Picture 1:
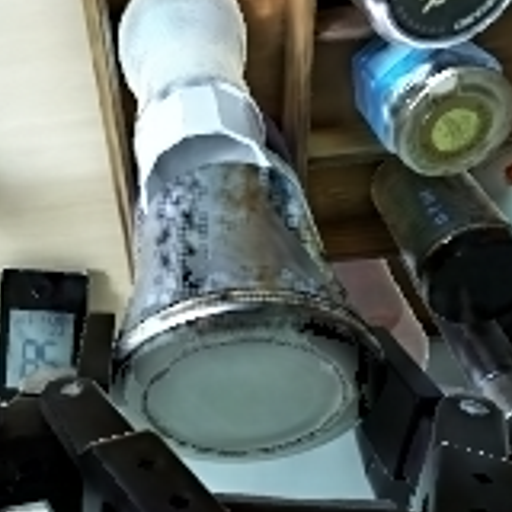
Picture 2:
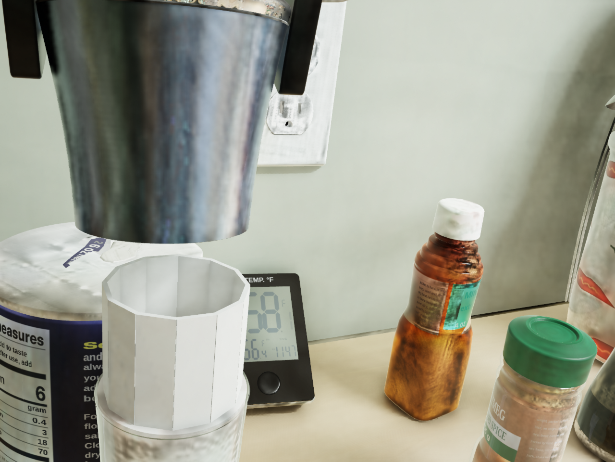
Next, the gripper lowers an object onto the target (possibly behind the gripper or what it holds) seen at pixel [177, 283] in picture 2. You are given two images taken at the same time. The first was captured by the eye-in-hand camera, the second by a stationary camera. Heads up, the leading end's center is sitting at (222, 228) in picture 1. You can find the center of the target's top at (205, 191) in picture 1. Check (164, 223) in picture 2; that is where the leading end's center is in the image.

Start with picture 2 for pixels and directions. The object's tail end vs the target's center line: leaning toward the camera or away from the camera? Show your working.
If it were straight, the object would be seen about 69° from end-on
It's seen about 78° from end-on
Its tail end leans 78 - 69 = 9° away from the camera, so its leading end points toward the camera
Final answer: Away
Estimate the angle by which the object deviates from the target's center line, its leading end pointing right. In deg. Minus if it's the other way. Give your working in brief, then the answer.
Leading end at (164, 223)
50 mm back along its center line: (166, 38)
If it were straight, that would be at (170, 38)
The difference has a component of 3.5 px left
At about 3.98 px/mm, that's 3.5 / 3.98 = 0.9 mm
Its tail end leans asin(0.9 / 50) = 1° that way, so its leading end points right
Final answer: +1
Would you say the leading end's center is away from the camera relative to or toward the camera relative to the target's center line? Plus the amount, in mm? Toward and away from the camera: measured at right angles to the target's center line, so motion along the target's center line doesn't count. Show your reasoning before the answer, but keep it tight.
Picture 2: leading end at (164, 223), target at (177, 283)
Picture 1: leading end at (222, 228), target at (205, 191)
Let g be the gap along the axis, d the offset away from picture 2's camera, and s the offset to the right in picture 2
s ≈ -4.2 mm
In picture 2 it looks 16.7 mm out along the axis: 0.89 g + 0.45 d + 0.01 s = 16.7
In picture 1 it looks 11.7 mm out along the axis: 0.48 g + 0.82 d - 0.3 s = 11.7
Solving: g = 17.6 mm, d = 2.4 mm
Final answer: 2.4 mm away
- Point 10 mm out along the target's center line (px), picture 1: (208, 207)
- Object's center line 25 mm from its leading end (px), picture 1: (229, 289)
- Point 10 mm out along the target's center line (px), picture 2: (179, 251)
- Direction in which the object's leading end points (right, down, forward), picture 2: [-0.06, 0.97, 0.22]
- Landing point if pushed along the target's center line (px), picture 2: (163, 279)
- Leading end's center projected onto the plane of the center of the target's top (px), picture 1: (217, 199)
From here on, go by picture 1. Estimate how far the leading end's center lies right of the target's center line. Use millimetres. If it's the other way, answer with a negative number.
+3.0
